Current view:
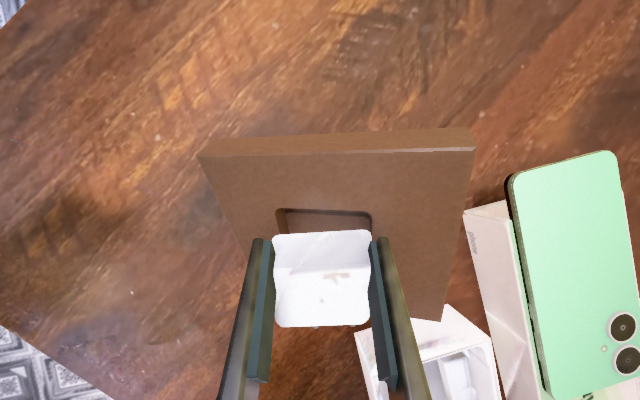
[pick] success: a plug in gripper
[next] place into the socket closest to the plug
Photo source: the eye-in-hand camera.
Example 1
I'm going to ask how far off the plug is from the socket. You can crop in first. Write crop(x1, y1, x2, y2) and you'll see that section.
crop(240, 170, 410, 340)
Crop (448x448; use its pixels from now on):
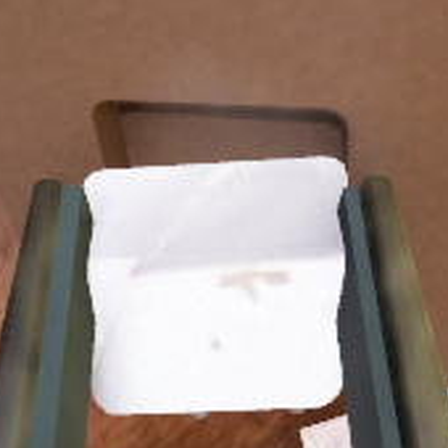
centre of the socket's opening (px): [221, 197]
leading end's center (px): [214, 239]
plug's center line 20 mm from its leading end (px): [214, 337]
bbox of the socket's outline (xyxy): [74, 98, 355, 287]
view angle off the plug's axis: 51°
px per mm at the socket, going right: 5.2
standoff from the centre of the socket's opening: 8.1 mm
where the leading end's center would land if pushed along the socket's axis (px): [225, 207]
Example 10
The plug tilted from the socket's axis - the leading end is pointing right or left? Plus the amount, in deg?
left, 14°
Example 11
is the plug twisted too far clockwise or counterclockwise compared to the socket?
clockwise
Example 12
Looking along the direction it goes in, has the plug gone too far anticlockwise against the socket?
No
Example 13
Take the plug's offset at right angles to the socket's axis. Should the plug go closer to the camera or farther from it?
Closer
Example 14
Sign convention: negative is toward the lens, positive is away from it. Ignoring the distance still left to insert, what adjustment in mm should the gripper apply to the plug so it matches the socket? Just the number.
-2.5
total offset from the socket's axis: 2.7 mm
